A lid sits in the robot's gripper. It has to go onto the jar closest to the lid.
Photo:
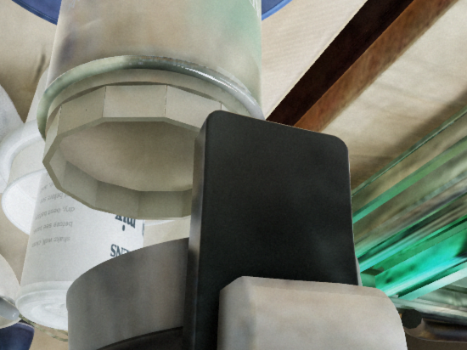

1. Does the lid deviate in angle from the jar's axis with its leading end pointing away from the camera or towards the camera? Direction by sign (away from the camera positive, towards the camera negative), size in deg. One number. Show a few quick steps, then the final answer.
If it were straight, the lid would be seen about 70° from end-on
It's seen about 72° from end-on
Its tail end leans 72 - 70 = 2° away from the camera, so its leading end points towards the camera
Answer: -2
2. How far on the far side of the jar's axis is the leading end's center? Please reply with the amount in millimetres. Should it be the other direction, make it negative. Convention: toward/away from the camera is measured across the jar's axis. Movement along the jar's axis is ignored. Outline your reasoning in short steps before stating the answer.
Leading end at (212, 288), jar at (148, 175)
Gap along the axis ≈ 28.6 mm
Pushed straight on, it lands at (216, 149)
Its miss has a component of 30.5 px towards the camera
Scale that way ≈ 2.54 px/mm
Offset = 30.5 / 2.54 = 12.0 mm
Answer: -12.0
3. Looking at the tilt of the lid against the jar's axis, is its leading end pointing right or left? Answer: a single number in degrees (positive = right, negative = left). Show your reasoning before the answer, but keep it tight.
Leading end at (212, 288)
10 mm back along its center line: (220, 346)
If it were straight, that would be at (211, 346)
The difference has a component of 9.2 px right
At about 6.0 px/mm, that's 9.2 / 6.0 = 1.5 mm
Its tail end leans asin(1.5 / 10) = 9° that way, so its leading end points left
Answer: -9
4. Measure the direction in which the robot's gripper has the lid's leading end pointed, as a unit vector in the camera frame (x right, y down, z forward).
[-0.11, -0.89, 0.43]
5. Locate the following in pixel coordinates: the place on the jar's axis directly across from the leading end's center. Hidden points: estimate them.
(137, 306)
